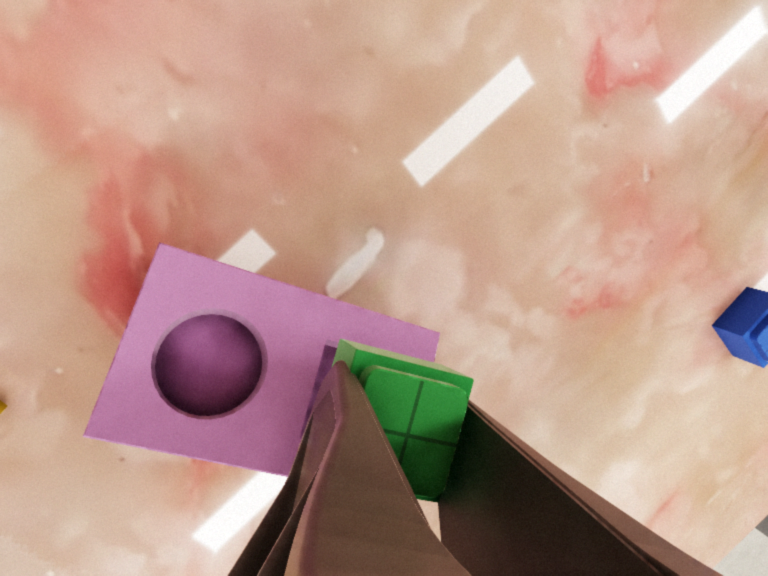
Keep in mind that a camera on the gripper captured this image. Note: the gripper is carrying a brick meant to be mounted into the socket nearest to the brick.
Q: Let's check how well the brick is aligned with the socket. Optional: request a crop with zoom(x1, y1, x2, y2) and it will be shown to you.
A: zoom(200, 270, 460, 530)
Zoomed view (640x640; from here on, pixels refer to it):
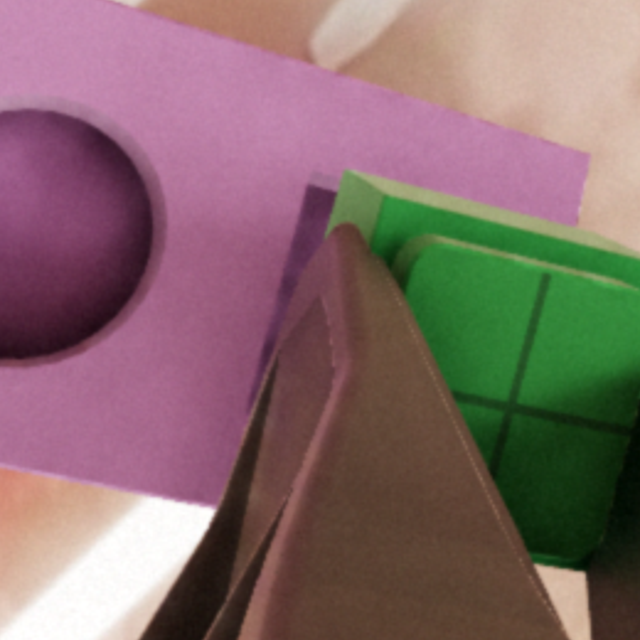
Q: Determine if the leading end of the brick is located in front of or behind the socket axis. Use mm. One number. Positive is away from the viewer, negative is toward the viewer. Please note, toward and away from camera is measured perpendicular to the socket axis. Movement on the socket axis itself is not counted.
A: -2.7
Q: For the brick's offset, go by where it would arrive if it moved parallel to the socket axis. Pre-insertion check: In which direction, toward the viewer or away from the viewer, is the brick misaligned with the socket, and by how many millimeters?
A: Toward the viewer, 2.7 mm
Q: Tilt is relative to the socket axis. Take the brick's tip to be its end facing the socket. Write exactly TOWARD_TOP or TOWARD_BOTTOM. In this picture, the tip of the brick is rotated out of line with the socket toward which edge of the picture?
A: TOWARD_TOP
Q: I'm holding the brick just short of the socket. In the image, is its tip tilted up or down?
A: Up
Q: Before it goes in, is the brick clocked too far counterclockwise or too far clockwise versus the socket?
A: counterclockwise
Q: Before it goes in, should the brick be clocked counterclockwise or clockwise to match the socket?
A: clockwise
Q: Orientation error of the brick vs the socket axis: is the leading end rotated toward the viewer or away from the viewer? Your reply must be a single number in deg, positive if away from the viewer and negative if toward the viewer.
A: +2
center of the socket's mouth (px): (394, 322)
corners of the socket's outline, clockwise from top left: (311, 169), (529, 234), (477, 474), (242, 422)
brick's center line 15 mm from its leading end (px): (479, 378)
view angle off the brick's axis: 23°
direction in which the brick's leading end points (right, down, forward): [-0.29, -0.03, 0.96]
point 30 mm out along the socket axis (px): (481, 334)
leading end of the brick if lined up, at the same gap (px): (461, 331)
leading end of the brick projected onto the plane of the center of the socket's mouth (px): (374, 327)
